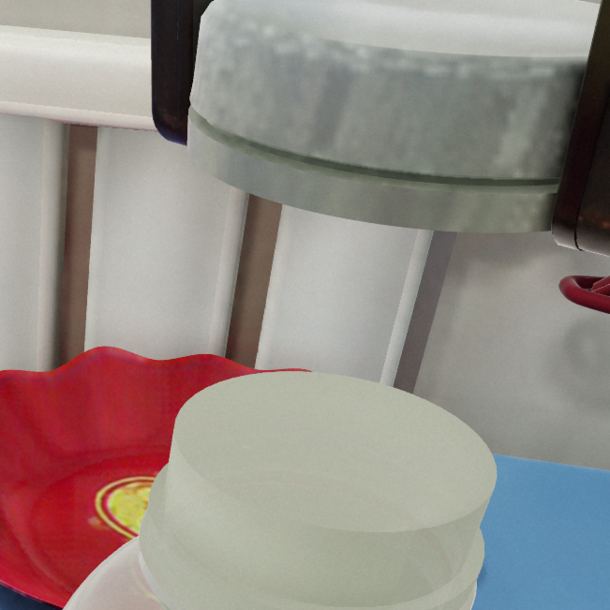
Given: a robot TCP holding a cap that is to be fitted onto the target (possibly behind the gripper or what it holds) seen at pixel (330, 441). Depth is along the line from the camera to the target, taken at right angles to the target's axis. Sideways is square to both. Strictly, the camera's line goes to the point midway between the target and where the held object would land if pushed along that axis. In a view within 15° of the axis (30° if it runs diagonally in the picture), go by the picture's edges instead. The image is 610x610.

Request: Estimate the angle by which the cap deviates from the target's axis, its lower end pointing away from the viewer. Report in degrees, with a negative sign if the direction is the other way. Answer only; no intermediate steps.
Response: 0.2
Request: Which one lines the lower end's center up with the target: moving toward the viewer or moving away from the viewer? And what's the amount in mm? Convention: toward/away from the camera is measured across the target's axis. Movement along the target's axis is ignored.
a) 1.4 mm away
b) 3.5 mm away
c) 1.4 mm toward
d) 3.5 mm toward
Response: b
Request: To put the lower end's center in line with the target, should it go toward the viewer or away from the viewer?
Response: Away
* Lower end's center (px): (403, 158)
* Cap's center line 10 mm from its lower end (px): (432, 37)
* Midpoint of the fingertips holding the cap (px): (416, 178)
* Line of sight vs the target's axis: 61.3°
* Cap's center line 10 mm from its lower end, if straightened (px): (431, 37)
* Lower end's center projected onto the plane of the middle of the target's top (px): (333, 457)
